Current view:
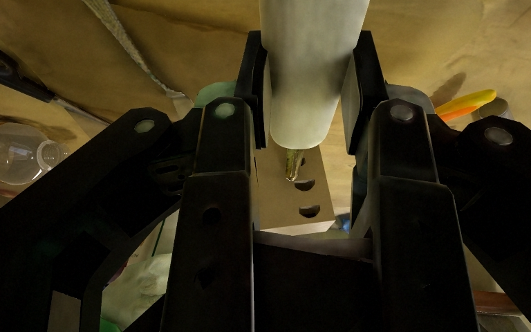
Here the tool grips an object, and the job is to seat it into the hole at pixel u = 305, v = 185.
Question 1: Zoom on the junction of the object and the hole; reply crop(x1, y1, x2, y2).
crop(250, 130, 350, 230)
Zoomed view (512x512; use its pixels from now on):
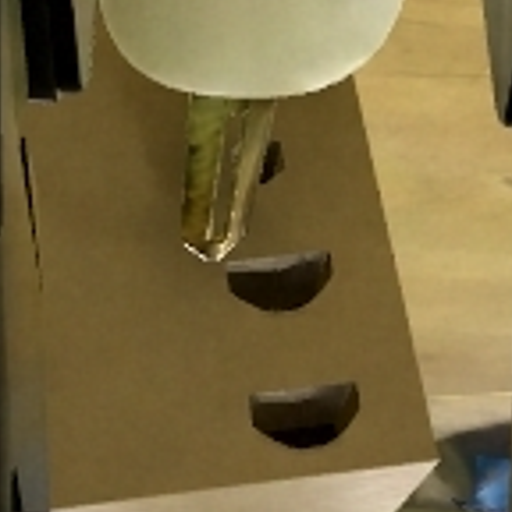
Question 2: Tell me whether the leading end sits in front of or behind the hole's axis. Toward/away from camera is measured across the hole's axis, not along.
behind
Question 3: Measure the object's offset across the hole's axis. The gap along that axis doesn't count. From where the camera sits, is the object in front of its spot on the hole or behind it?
behind
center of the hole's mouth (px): [281, 283]
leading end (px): [213, 258]
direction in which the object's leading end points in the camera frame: [0.04, 0.39, 0.92]
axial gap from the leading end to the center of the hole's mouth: 1.4 mm
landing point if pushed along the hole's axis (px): [213, 262]
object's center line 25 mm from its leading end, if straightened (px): [222, 192]
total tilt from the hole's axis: 0.1°
